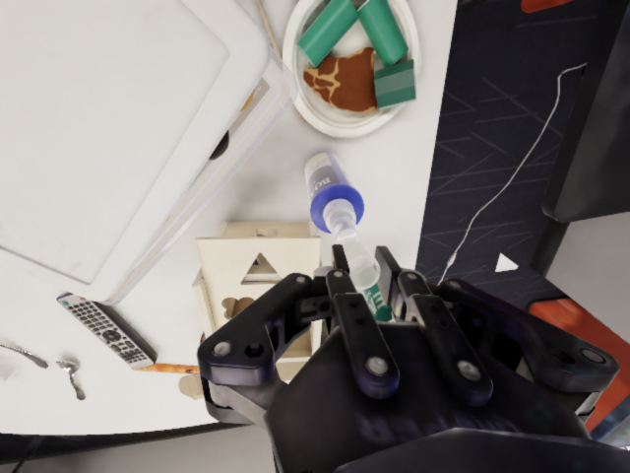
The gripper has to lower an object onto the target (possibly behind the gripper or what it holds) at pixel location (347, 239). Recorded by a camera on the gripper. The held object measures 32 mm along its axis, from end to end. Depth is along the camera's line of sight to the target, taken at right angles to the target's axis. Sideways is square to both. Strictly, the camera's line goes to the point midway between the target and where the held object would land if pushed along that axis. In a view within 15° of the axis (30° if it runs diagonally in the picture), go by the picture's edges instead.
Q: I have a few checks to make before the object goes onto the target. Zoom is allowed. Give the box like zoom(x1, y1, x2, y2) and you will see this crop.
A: zoom(290, 210, 390, 310)
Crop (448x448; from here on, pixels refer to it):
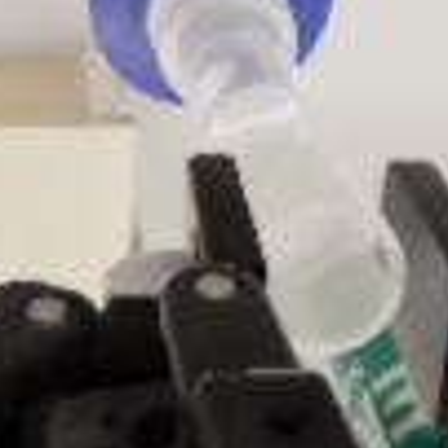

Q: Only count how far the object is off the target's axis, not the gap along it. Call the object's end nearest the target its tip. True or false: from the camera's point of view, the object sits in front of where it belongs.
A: False

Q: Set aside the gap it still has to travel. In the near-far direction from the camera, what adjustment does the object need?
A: Move it nearer the camera.

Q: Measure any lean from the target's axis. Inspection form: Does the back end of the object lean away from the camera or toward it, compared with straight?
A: The back end leans 18° toward the camera.
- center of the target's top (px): (256, 130)
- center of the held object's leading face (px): (284, 210)
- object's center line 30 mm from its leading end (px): (321, 275)
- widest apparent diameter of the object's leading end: 149 px
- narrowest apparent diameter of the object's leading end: 138 px
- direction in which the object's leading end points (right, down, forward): [-0.02, -0.22, 0.97]
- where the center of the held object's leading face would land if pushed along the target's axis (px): (269, 167)
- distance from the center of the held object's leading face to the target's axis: 8.3 mm
